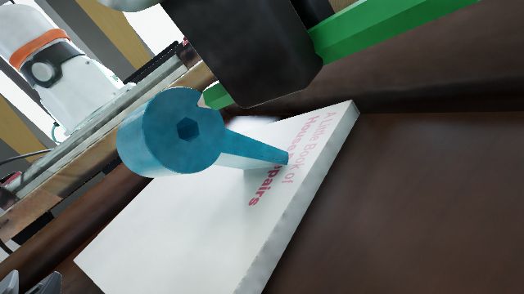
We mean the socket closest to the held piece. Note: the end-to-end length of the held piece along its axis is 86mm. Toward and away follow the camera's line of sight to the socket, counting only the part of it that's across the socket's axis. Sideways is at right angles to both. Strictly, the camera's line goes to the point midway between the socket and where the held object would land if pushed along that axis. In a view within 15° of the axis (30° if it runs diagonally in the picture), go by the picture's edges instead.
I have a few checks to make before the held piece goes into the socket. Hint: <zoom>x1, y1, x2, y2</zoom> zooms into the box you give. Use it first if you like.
<zoom>150, 60, 260, 170</zoom>
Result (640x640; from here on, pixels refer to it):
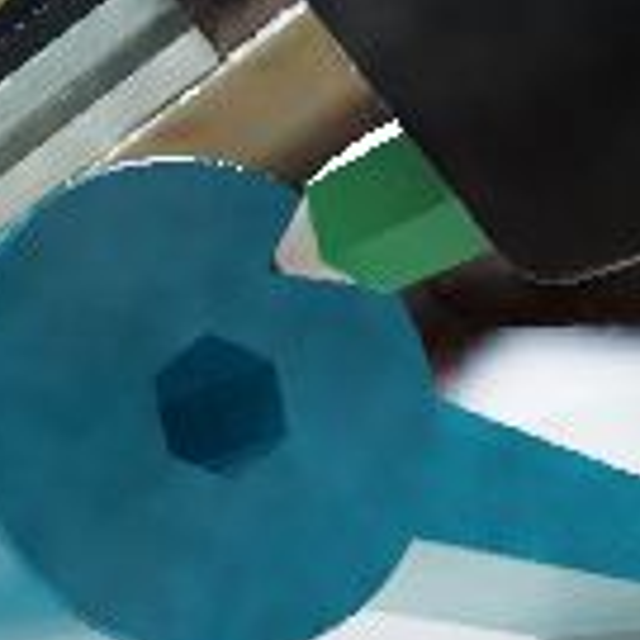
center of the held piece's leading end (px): (269, 268)
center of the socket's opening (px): (222, 406)
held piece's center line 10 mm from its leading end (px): (357, 225)
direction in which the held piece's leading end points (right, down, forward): [-0.63, 0.12, 0.77]
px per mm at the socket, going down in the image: 17.1
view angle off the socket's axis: 27 deg
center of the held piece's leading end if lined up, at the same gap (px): (277, 385)
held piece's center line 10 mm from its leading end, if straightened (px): (357, 224)
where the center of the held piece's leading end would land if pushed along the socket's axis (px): (214, 295)
